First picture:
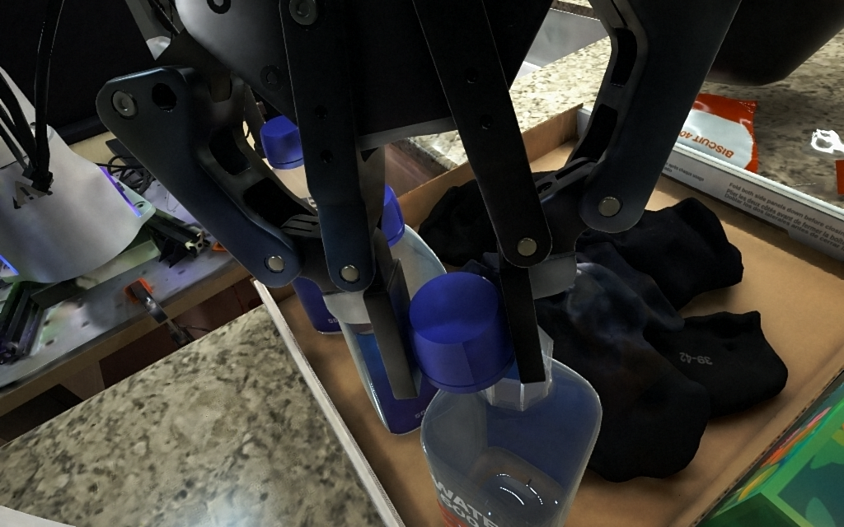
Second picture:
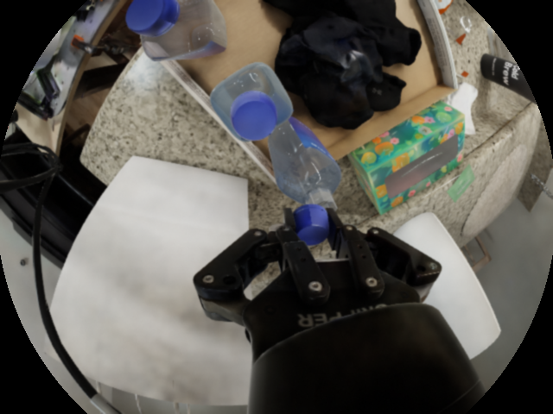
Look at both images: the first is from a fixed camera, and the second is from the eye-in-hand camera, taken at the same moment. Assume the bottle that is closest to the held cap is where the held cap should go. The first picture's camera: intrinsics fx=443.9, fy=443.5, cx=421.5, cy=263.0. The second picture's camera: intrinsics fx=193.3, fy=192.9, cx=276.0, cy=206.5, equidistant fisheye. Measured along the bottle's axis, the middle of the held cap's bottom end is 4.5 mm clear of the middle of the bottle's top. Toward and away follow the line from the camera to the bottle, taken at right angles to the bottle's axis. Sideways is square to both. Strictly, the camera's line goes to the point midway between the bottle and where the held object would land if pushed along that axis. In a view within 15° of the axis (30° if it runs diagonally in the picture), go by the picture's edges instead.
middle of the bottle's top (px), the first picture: [512, 347]
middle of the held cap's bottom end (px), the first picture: [465, 348]
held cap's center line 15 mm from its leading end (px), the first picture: [457, 319]
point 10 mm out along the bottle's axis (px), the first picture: [512, 329]
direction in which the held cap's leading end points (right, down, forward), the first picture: [0.24, 0.68, 0.69]
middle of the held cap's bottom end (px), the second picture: [309, 216]
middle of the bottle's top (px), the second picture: [323, 210]
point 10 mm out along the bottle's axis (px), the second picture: [327, 218]
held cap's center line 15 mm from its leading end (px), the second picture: [311, 230]
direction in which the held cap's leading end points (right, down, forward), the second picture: [0.00, -0.68, 0.74]
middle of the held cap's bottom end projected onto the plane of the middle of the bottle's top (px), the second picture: [308, 213]
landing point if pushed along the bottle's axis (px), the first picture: [466, 356]
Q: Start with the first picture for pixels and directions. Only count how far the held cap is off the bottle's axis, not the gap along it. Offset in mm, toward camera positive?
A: 2 mm
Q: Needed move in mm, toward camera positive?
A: -2 mm
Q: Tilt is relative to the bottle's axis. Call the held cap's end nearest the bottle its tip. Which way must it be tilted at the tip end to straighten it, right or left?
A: left
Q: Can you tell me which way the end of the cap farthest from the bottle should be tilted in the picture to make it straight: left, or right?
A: Right
